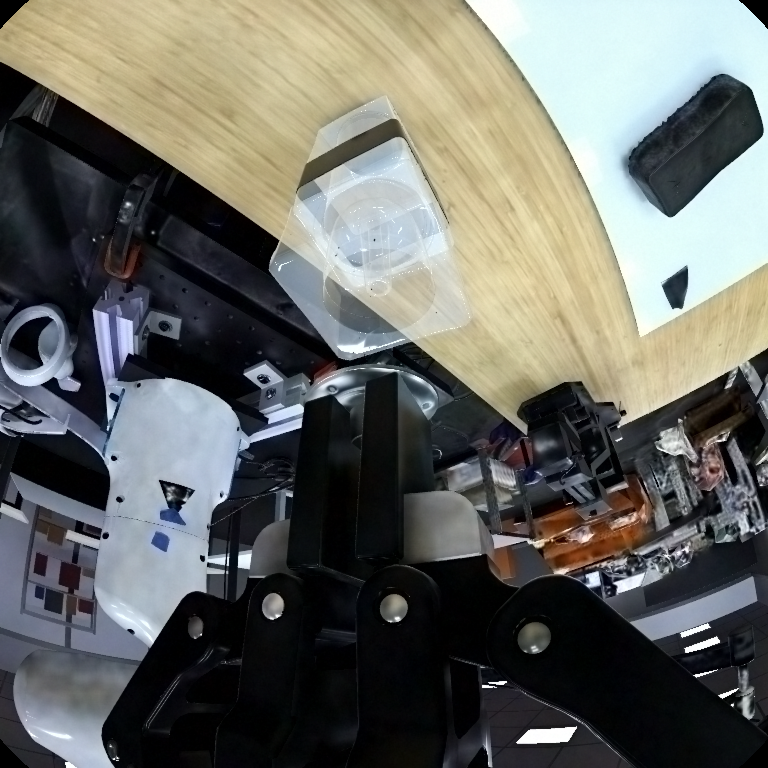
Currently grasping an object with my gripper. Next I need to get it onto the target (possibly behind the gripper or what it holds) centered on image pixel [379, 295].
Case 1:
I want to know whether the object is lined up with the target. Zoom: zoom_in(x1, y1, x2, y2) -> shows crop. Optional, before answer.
zoom_in(180, 170, 520, 510)
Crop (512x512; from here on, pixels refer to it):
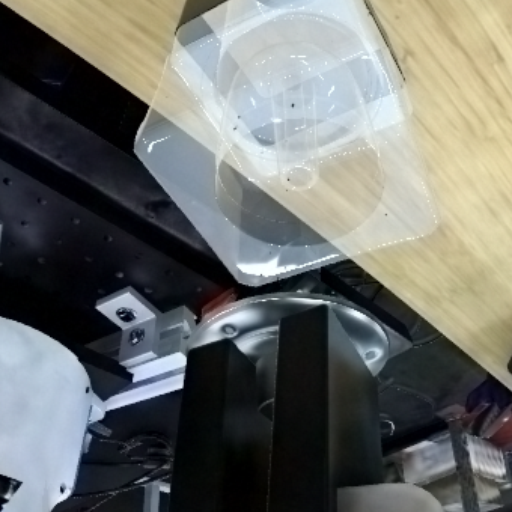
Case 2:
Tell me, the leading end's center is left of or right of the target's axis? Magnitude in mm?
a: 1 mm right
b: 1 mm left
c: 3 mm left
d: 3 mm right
c
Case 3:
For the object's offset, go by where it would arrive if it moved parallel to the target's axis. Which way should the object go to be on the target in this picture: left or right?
right
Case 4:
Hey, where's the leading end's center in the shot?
(288, 354)
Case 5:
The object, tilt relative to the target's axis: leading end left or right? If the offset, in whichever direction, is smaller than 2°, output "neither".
neither
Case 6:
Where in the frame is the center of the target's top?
(299, 189)
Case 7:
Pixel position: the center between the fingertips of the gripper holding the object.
(288, 369)
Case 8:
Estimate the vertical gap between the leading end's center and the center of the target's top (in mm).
31 mm
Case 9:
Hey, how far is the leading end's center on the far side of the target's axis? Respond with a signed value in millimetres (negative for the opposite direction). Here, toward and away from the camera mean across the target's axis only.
6
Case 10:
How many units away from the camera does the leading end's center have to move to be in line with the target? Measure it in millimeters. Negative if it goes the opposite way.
-6
